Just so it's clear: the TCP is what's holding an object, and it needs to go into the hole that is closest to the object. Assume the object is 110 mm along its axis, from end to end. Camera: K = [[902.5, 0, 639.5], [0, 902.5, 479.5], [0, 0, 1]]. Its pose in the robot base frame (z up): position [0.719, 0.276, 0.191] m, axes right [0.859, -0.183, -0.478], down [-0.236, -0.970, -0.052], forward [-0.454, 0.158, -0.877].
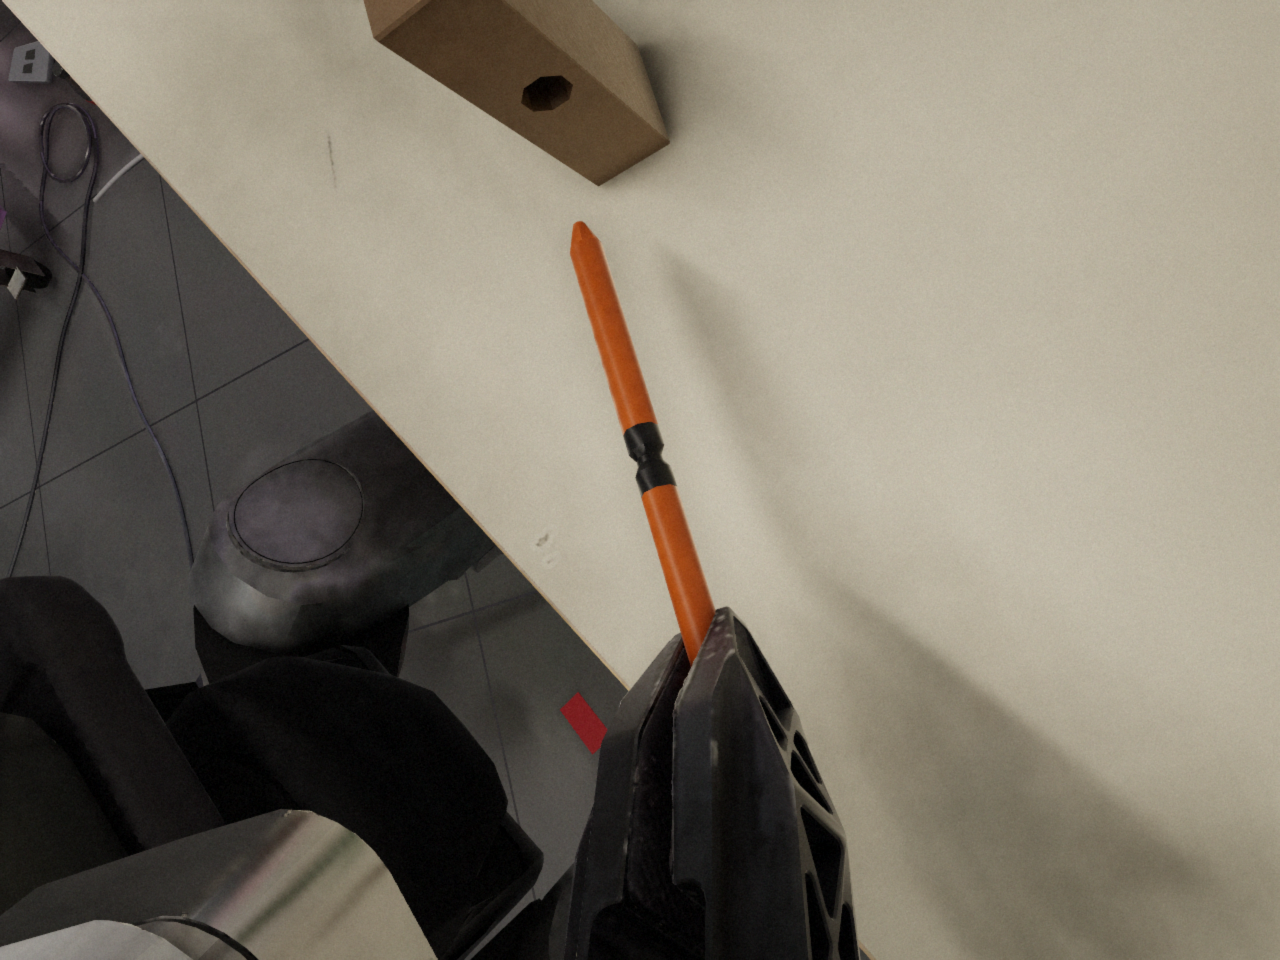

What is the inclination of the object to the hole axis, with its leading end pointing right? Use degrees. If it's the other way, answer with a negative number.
0
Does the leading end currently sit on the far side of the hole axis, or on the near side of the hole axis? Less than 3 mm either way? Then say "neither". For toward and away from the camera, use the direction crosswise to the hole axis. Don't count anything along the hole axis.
far side
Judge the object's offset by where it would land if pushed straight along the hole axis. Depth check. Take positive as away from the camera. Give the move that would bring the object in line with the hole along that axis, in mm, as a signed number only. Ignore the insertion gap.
-6.5
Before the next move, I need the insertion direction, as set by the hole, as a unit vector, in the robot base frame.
[-0.12, 0.99, 0.00]
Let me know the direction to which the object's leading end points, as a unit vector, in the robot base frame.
[-0.17, 0.98, -0.12]
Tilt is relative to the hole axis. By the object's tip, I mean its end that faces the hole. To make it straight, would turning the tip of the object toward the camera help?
Yes
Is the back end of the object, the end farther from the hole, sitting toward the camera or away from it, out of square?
Toward the camera
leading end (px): (578, 225)
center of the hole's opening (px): (547, 93)
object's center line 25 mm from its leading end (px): (609, 326)
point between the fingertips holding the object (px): (711, 634)
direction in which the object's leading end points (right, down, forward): [-0.27, -0.90, 0.34]
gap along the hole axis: 27.1 mm
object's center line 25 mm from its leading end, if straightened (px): (611, 333)
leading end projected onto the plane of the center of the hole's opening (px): (544, 114)
